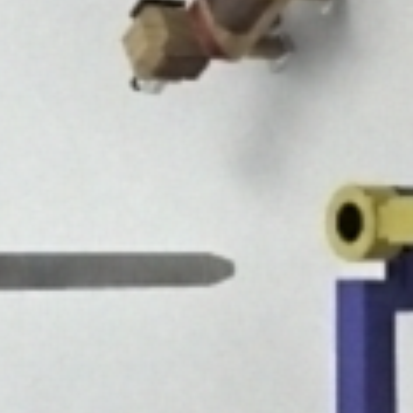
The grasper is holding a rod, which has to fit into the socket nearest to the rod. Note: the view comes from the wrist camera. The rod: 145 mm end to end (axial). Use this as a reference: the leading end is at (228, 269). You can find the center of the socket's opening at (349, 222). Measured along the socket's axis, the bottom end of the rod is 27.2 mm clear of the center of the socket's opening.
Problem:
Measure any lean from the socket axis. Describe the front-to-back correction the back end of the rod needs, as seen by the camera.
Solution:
Leaning away from the camera
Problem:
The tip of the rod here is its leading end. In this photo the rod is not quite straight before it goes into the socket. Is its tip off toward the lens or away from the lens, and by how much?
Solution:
Away from the lens, 6°
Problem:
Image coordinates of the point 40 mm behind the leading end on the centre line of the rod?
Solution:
(40, 271)
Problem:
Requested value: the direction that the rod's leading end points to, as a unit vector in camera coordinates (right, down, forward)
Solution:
[0.80, 0.03, 0.60]
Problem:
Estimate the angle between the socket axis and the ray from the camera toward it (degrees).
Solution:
49 degrees
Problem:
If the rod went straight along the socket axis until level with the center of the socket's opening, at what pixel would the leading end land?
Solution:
(350, 268)
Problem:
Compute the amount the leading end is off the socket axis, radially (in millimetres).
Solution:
8.2 mm
